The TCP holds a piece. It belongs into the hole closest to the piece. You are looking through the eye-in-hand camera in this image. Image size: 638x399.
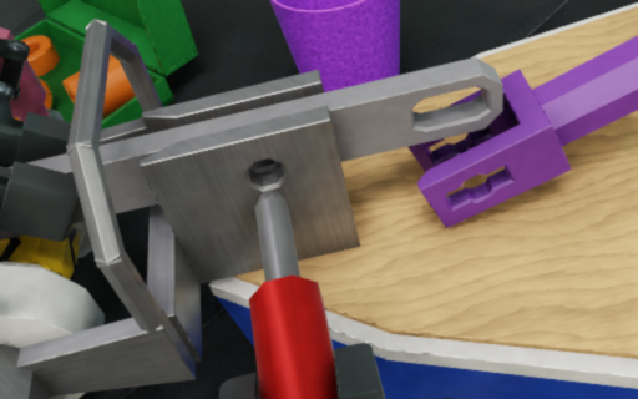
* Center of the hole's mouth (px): [266, 174]
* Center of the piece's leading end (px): [269, 195]
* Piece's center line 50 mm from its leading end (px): [296, 360]
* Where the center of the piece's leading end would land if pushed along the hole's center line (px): [267, 179]
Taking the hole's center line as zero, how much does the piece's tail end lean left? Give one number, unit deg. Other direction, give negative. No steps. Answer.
-2
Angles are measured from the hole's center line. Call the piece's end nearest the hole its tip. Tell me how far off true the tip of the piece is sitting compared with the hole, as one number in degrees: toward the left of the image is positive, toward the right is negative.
2°
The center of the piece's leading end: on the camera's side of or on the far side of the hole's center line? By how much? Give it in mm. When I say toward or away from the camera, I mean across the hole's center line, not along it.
Far side, 2 mm
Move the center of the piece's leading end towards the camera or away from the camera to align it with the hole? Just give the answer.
Towards
